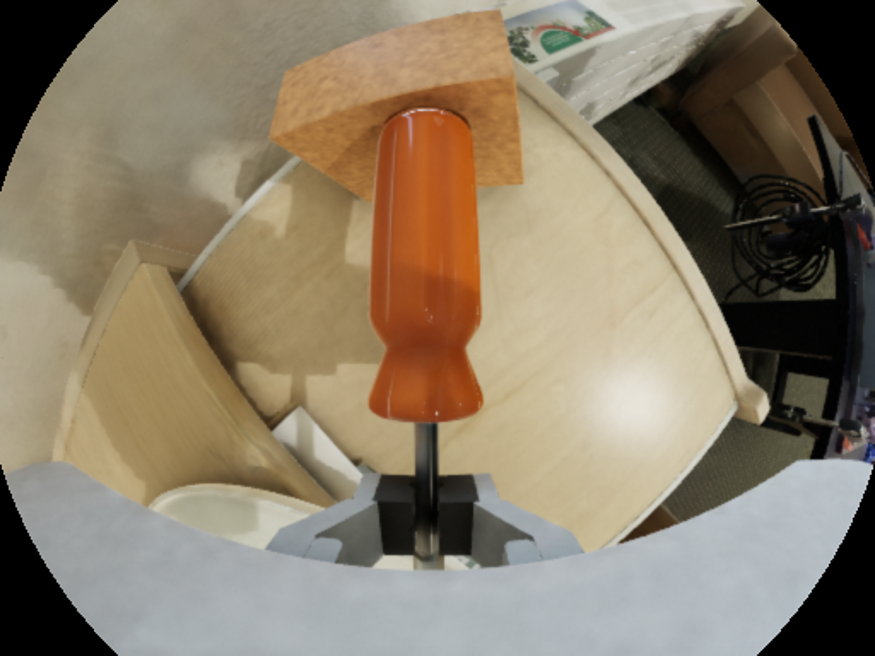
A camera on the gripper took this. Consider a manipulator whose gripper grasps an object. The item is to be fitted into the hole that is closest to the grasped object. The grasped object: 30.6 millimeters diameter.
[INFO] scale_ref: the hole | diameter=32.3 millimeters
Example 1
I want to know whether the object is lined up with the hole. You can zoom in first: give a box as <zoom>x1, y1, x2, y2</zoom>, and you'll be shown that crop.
<zoom>80, 60, 620, 600</zoom>
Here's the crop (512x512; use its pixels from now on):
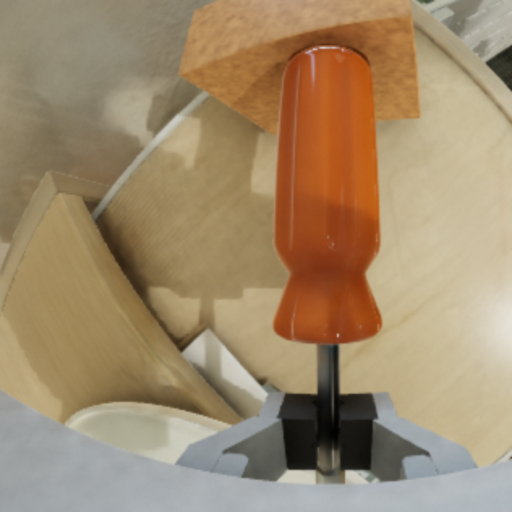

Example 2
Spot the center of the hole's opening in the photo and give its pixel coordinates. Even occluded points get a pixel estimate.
(327, 69)

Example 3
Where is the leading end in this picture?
(327, 68)

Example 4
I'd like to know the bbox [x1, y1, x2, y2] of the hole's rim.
[284, 43, 370, 89]

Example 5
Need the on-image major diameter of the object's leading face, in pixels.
78

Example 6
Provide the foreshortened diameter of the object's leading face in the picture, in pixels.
49

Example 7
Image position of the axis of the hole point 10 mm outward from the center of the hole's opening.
(327, 91)

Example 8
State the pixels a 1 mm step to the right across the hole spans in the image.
2.7

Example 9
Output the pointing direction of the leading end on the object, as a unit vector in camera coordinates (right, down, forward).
[-0.01, -0.99, 0.11]

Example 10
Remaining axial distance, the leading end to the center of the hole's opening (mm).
4 mm

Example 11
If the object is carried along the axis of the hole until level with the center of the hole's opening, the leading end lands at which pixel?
(327, 59)

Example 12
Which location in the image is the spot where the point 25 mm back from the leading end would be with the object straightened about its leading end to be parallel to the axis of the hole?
(328, 131)

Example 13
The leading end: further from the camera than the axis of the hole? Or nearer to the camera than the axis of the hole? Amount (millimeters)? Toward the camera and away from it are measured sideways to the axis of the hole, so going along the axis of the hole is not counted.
6 mm nearer

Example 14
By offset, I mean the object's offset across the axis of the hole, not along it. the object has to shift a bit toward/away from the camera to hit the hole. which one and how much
away, 6 mm

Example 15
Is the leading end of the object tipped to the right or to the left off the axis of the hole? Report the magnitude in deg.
1° right

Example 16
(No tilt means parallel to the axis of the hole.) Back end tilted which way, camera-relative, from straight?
Toward the camera.

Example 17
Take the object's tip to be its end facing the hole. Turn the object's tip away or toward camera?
toward
